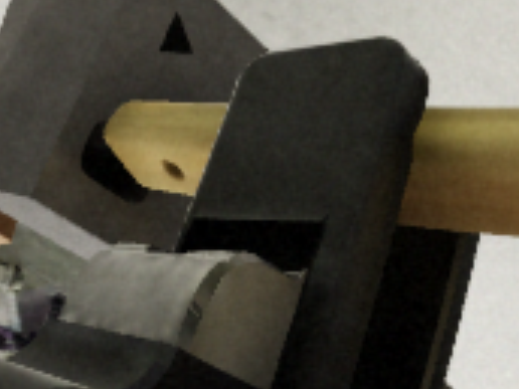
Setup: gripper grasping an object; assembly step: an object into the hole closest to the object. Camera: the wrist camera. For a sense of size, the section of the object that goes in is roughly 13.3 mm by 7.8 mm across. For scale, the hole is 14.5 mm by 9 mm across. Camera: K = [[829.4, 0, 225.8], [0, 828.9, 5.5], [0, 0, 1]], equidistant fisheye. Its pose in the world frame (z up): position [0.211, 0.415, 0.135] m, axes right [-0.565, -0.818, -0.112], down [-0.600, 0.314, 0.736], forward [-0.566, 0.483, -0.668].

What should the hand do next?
Swing the object's back end 4° further from the camera, pivoting on its leading end. Twist it 17° anticlockwise, as seen from its back end. Move the object 3 mm toward the bottom of the picture. Then guide it straight in.

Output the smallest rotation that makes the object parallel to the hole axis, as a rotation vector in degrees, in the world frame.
[1, -1, -3]

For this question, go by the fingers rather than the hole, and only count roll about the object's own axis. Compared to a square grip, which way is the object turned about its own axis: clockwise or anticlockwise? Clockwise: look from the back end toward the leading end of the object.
Clockwise

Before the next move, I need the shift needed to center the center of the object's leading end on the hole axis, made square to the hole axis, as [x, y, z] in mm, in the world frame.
[-1.3, 0.9, 2.6]

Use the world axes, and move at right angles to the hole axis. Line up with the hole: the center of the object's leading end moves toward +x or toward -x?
-x

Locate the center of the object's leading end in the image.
(130,143)

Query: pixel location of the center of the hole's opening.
(120,163)

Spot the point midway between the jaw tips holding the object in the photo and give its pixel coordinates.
(374,106)

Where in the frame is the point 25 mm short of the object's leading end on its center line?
(252,155)

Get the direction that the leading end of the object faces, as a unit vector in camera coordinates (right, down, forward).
[-0.69, 0.06, 0.72]

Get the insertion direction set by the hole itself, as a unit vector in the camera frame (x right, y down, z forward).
[-0.73, 0.05, 0.68]

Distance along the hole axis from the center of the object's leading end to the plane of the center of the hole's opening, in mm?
2 mm

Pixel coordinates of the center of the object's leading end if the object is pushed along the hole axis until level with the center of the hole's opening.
(122,142)
